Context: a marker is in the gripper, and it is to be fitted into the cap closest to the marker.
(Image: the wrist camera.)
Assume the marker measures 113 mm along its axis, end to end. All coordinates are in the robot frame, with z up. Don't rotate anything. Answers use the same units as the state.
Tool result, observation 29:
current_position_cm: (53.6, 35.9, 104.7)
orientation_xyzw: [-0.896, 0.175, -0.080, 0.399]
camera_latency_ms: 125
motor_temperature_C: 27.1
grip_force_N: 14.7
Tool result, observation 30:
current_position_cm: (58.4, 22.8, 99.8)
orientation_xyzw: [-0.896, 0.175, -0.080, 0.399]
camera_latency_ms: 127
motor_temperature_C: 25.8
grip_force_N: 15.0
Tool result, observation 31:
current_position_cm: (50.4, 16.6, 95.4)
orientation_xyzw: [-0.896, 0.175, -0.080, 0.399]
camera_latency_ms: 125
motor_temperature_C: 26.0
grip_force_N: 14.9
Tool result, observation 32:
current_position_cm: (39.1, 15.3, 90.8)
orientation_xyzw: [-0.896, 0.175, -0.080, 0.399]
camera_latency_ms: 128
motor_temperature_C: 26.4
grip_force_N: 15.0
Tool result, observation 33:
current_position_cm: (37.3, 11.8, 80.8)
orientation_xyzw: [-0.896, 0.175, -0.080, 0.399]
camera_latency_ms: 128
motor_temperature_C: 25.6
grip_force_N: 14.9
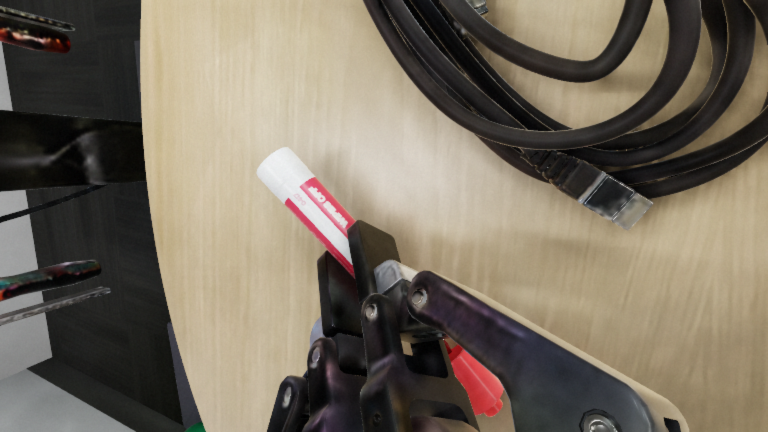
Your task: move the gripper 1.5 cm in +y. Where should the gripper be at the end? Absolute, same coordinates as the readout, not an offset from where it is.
(37.3, 13.3, 80.8)

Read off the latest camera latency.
128 ms
